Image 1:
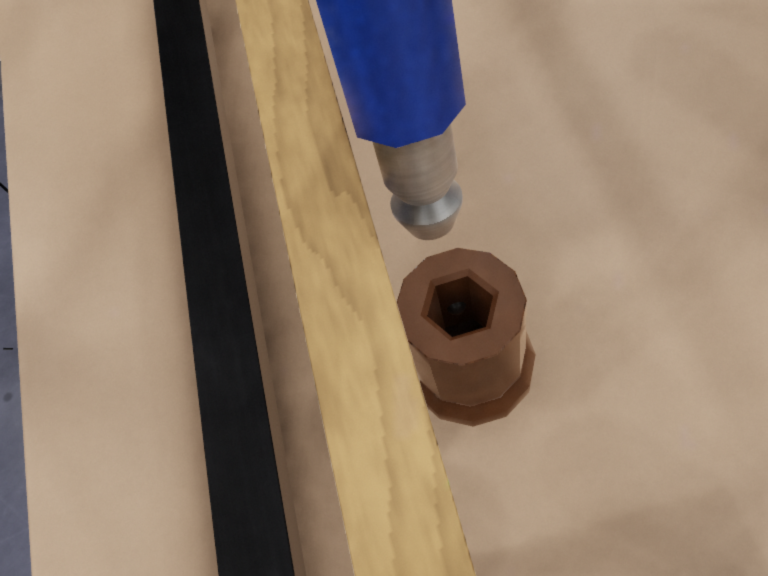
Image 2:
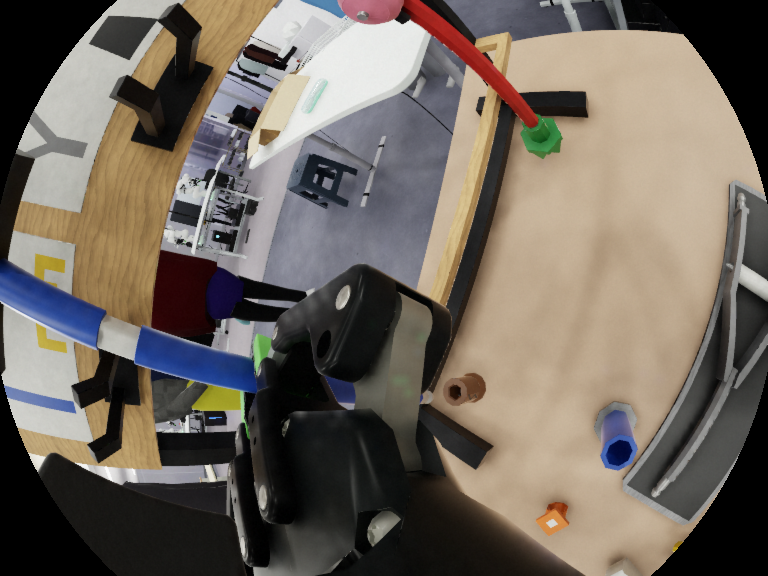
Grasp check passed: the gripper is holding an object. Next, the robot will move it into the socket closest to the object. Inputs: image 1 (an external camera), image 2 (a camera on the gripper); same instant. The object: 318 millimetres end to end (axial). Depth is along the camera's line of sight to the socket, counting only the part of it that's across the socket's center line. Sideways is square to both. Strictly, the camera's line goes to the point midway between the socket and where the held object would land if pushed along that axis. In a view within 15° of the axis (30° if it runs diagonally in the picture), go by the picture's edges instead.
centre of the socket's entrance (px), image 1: (457, 303)
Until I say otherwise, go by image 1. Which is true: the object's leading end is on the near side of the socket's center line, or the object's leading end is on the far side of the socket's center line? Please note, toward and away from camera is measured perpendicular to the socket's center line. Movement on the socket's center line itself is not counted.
near side
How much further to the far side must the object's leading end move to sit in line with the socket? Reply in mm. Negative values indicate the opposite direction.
2
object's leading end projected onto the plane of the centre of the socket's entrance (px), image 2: (450, 391)
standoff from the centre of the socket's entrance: 36 mm
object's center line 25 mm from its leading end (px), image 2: (414, 396)
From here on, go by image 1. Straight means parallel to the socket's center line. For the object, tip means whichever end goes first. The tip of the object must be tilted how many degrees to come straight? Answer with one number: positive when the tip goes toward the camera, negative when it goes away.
-10.1°
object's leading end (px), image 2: (430, 397)
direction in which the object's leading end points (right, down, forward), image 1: [0.20, 0.61, 0.77]
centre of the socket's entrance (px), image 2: (454, 391)
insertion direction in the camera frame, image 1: [0.13, 0.47, 0.87]
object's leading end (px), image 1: (431, 222)
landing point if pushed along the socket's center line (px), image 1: (441, 314)
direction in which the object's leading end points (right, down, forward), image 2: [0.65, 0.34, 0.68]
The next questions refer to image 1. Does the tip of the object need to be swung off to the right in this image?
No.
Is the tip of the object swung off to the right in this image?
Yes.
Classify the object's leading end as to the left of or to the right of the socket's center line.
left
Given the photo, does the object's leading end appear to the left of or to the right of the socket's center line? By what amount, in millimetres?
left, 4 mm
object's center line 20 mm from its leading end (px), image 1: (411, 131)
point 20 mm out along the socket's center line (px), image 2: (443, 395)
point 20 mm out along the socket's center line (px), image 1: (454, 257)
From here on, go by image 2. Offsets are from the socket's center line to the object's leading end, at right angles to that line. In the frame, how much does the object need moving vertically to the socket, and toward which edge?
2 mm, toward the bottom edge
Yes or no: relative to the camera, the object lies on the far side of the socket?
Yes
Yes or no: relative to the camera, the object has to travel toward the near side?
Yes
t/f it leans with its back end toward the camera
true
